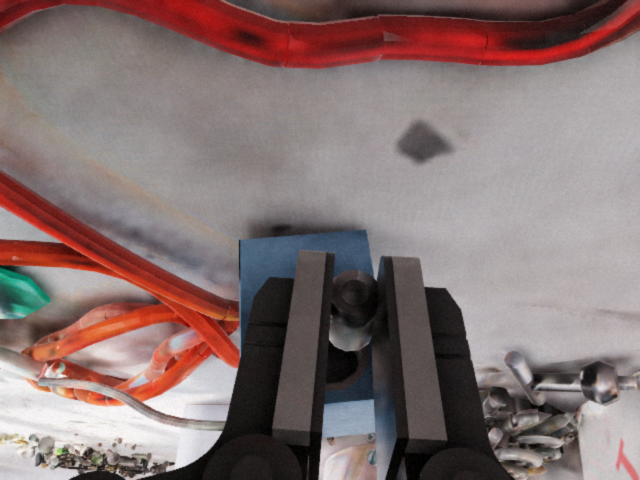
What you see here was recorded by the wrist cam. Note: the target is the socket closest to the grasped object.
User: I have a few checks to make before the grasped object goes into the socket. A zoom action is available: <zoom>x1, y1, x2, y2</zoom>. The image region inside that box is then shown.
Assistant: <zoom>240, 240, 430, 430</zoom>
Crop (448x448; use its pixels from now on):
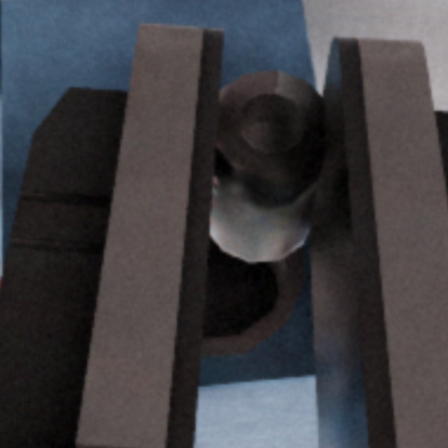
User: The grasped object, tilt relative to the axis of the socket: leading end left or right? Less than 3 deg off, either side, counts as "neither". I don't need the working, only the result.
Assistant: neither
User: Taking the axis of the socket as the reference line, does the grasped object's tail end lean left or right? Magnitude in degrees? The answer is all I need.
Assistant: Right, 2 deg
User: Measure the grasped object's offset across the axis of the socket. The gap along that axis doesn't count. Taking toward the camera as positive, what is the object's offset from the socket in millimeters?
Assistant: -4.1 mm
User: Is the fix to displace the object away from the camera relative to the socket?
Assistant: No
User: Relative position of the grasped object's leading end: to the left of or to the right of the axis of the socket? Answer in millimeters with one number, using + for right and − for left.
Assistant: +4.1
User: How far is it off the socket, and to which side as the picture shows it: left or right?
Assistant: 4.1 mm to the right
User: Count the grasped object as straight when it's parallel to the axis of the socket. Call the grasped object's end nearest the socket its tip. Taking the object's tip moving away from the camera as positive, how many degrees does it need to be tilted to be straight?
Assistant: 4°
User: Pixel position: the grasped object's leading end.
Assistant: (256, 217)
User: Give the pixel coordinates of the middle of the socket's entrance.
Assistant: (209, 262)
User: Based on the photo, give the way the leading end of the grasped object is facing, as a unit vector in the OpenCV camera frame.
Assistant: [-0.02, 0.60, 0.80]
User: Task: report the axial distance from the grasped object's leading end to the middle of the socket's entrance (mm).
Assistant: 1.6 mm
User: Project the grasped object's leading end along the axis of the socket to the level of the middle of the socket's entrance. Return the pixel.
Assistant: (256, 224)
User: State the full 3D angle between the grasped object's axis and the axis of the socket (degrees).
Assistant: 4 deg
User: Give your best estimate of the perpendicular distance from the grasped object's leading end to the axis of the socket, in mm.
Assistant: 5.8 mm
